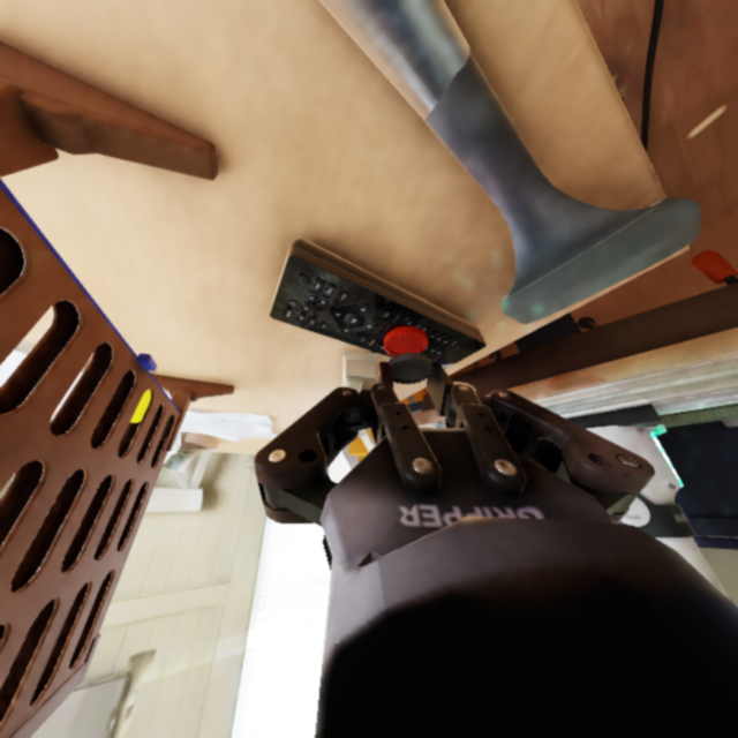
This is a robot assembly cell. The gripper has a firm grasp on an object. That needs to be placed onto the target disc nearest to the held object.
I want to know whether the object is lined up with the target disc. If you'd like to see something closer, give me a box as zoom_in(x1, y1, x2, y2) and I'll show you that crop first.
zoom_in(360, 280, 480, 400)
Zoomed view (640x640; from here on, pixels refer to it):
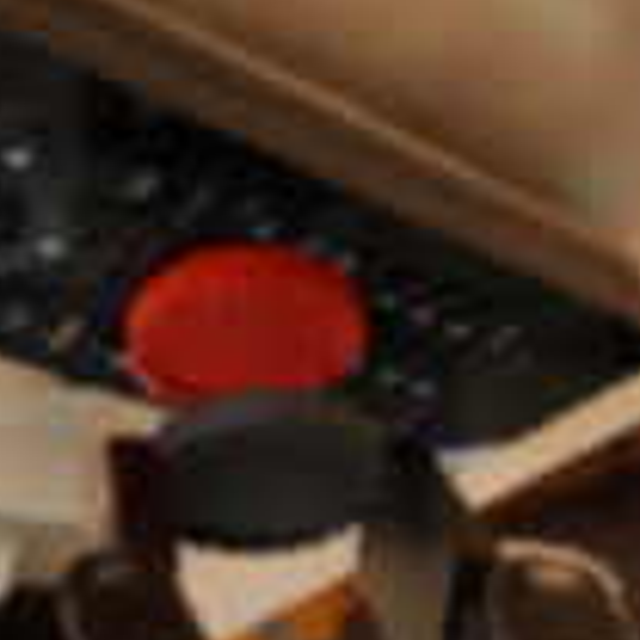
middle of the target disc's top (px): (246, 352)
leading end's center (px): (260, 457)
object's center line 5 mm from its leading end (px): (263, 488)
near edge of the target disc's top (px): (237, 280)
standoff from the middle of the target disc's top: 17.2 mm
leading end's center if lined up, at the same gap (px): (258, 456)
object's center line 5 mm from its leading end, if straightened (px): (264, 490)
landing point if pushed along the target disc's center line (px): (248, 352)

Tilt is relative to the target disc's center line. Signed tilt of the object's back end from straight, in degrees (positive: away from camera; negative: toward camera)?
-4°

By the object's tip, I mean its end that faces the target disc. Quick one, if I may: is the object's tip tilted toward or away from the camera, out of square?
Away
